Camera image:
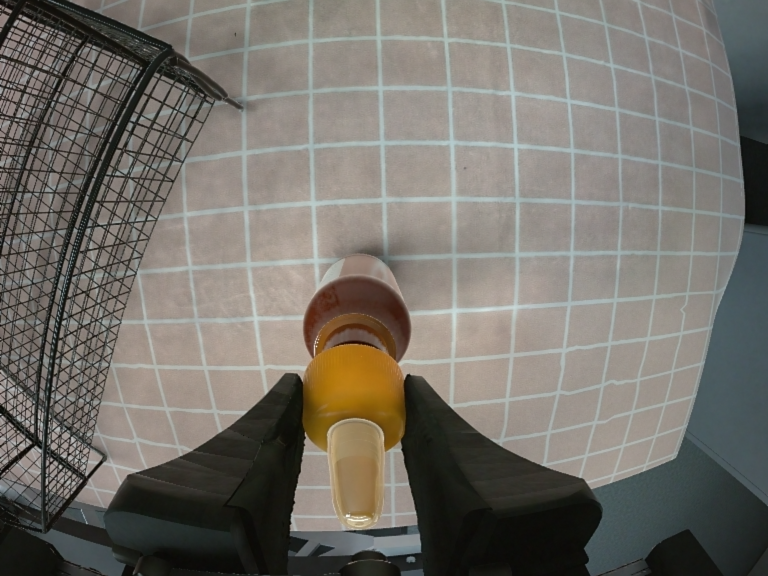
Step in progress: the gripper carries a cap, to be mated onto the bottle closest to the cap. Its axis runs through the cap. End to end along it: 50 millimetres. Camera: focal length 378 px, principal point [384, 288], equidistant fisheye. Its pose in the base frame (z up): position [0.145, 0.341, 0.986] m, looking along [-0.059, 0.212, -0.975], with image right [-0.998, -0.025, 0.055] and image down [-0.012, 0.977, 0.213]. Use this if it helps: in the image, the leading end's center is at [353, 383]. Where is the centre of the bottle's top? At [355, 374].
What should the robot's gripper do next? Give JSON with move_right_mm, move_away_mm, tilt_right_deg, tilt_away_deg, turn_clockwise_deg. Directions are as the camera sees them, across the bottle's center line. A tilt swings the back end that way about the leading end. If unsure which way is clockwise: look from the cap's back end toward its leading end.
{"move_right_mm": 0.3, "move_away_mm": -0.2, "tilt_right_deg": -2, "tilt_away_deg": -16, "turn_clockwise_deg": 0}
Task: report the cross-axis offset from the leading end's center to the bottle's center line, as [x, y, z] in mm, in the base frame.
[-0.3, -0.2, 0.0]
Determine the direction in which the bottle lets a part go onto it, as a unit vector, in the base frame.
[0.00, 0.00, -1.00]
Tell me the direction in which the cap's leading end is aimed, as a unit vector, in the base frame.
[0.02, -0.27, -0.96]
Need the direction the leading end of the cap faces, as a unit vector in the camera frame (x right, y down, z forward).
[-0.06, -0.47, 0.88]
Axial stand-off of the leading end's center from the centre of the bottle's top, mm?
6.3 mm
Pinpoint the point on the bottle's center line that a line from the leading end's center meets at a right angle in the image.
[354, 382]
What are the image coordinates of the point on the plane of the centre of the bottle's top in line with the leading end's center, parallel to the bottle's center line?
[353, 375]
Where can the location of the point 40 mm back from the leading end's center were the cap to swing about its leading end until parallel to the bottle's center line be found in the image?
[350, 461]
